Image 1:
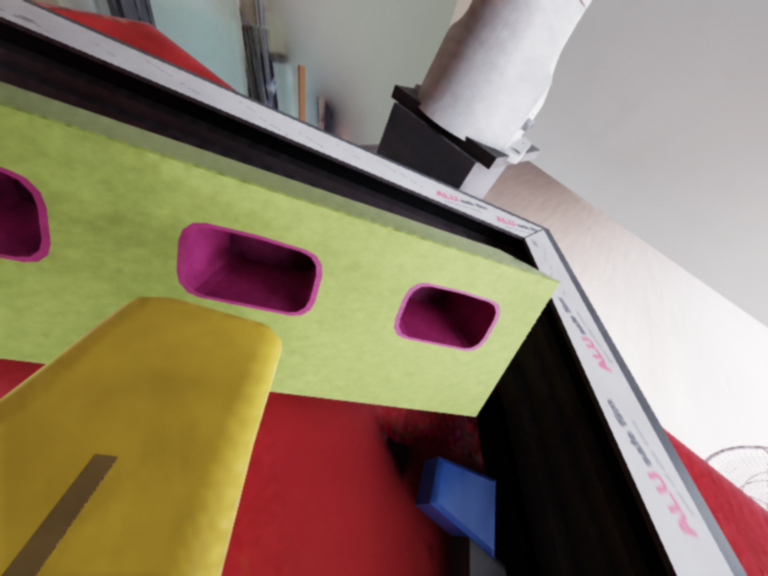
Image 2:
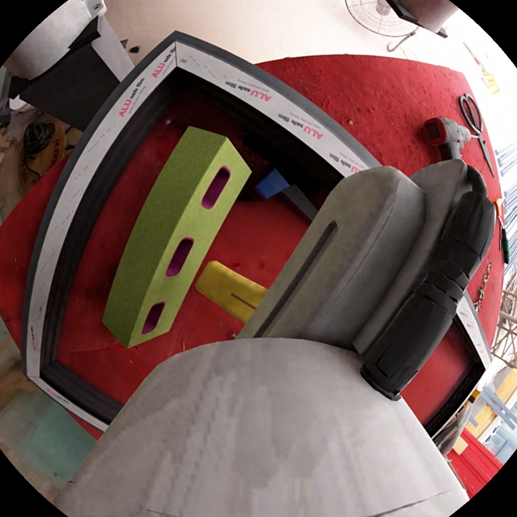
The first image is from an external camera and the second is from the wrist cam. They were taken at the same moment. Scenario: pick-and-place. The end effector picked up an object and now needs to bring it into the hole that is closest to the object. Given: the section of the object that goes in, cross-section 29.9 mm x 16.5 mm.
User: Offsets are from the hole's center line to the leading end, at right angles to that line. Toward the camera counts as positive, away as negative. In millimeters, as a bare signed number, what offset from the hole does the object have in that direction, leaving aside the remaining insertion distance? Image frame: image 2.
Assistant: -2.6
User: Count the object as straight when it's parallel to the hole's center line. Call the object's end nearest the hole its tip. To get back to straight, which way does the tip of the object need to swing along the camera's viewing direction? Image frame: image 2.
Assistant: Away from the camera
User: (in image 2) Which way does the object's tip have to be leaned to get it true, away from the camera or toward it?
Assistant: Away
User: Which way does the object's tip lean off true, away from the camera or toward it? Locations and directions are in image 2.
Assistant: Toward
